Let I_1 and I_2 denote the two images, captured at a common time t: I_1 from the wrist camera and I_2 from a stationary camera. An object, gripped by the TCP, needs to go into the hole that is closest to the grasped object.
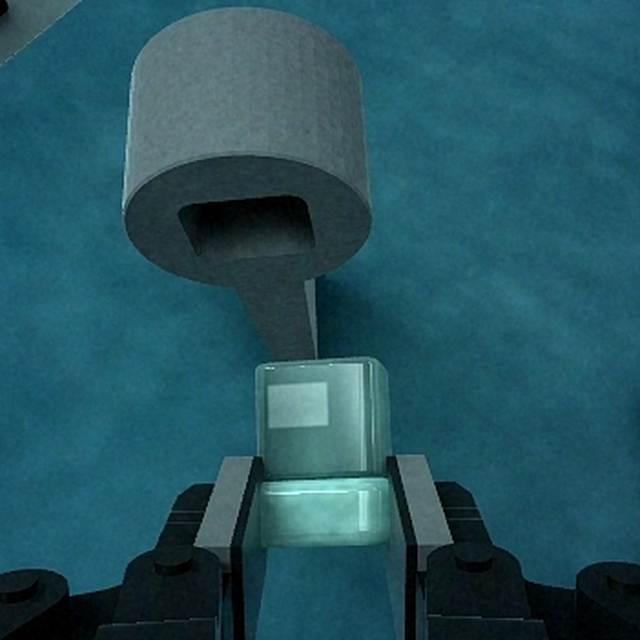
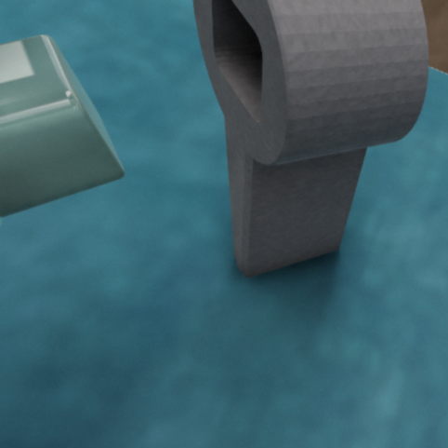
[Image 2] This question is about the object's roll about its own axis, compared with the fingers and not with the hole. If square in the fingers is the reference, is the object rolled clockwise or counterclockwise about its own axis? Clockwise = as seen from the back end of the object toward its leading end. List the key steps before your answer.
Across its leading end, its midline runs from (60, 59) to (115, 147)
Square in the fingers, that would run from (63, 66) to (112, 141)
So it's rolled about 11° counterclockwise
=> counterclockwise
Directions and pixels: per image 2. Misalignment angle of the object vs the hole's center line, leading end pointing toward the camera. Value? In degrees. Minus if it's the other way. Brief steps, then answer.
If it were straight, the object would be seen about 83° from end-on
It's seen about 94° from end-on
Its back end leans 94 - 83 = 11° away from the camera, so its leading end points toward the camera
=> +11
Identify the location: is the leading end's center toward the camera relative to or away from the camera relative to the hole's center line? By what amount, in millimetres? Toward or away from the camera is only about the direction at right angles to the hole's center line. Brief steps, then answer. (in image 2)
Image 2: leading end at (89, 107), hole at (236, 53)
Image 1: leading end at (323, 366), hole at (249, 229)
Let g be the gap along the axis, d the offset away from image 2's camera, and s the offset downward in image 2
s ≈ 7.5 mm
In image 2 it looks 26.3 mm out along the axis: 0.95 g + 0.33 d - 0.01 s = 26.3
In image 1 it looks 13.5 mm across the axis (right is positive): -0.68 d + 0.73 s = 13.5
Solving: g = 31.9 mm, d = -11.8 mm
=> toward, 11.8 mm
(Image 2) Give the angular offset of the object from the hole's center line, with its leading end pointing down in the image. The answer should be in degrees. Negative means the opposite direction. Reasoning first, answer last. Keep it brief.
Leading end at (89, 107)
10 mm back along its center line: (26, 124)
If it were straight, that would be at (20, 114)
The difference has a component of 11.7 px down in the image
At about 6.65 px/mm, that's 11.7 / 6.65 = 1.8 mm
Its back end leans asin(1.8 / 10) = 10° that way, so its leading end points up in the image
=> -10
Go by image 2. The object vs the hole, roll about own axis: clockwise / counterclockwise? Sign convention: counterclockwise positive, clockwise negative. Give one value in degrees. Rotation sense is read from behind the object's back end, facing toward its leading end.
+5
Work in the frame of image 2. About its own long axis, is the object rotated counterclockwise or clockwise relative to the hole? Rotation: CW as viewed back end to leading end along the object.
counterclockwise
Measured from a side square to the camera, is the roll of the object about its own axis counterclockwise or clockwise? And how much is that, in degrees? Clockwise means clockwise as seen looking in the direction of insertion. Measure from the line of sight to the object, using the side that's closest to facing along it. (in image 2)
clockwise, 33°
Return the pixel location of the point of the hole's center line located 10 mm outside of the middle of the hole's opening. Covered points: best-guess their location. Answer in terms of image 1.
(249, 272)
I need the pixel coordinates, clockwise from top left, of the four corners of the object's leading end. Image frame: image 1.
(251, 362), (377, 354), (389, 370), (276, 377)
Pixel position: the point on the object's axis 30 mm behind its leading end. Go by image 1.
(328, 532)
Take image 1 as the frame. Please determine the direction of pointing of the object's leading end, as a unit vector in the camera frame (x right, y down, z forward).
[-0.04, -0.98, 0.19]
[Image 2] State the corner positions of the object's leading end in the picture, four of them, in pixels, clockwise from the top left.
(45, 24), (99, 113), (131, 184), (77, 98)
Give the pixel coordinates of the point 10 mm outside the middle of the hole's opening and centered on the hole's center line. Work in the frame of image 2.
(188, 56)
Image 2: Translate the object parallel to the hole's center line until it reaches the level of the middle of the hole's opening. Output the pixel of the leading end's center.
(264, 88)
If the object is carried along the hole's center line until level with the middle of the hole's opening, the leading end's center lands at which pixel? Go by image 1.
(317, 220)
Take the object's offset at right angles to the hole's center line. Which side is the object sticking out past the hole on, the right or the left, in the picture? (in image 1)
right
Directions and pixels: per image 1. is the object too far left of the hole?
no
